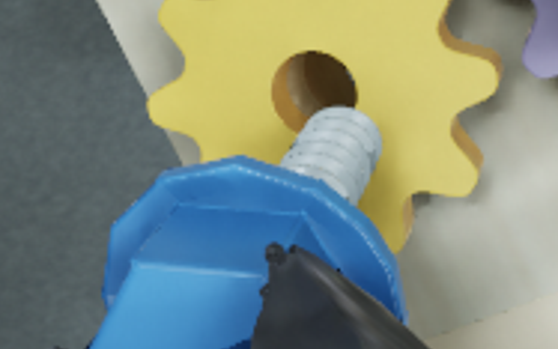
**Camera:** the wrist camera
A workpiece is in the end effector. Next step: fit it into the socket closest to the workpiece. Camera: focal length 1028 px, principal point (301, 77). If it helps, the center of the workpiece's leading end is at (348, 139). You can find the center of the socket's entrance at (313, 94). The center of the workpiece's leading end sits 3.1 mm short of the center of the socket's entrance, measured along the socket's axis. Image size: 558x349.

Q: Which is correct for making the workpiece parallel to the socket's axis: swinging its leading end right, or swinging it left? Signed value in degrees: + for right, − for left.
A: -0.3
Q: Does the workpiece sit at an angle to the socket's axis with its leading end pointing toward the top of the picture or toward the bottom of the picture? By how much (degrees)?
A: Up, 8.0°
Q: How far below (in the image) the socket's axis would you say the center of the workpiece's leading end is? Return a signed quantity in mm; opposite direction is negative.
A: 6
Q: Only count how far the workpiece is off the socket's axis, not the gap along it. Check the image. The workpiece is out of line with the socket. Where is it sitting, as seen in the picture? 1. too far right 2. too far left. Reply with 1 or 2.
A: 1
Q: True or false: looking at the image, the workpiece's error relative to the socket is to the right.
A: True
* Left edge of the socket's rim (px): (270, 92)
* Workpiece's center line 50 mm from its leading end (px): (240, 331)
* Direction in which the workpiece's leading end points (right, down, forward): [0.26, -0.34, 0.90]
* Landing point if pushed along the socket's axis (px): (353, 133)
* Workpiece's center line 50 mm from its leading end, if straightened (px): (240, 270)
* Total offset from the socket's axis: 8 mm
